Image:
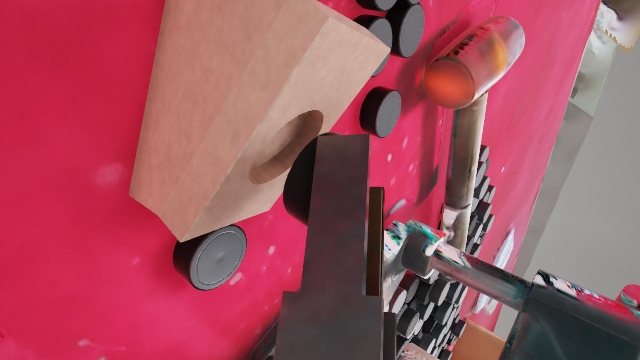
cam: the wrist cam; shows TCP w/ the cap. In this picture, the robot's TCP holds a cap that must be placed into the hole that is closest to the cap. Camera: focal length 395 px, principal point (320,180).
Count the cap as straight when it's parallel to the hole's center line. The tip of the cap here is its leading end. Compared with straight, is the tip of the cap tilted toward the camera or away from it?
The tip is tilted 12° away from the camera.

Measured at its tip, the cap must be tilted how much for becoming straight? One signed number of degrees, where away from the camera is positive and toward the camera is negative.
-12°

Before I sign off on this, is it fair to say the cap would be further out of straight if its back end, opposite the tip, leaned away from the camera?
No

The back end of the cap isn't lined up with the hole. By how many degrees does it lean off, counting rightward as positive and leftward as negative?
+14°

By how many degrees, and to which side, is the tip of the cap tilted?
14° to the left

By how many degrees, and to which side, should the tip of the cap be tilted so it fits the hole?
14° to the right
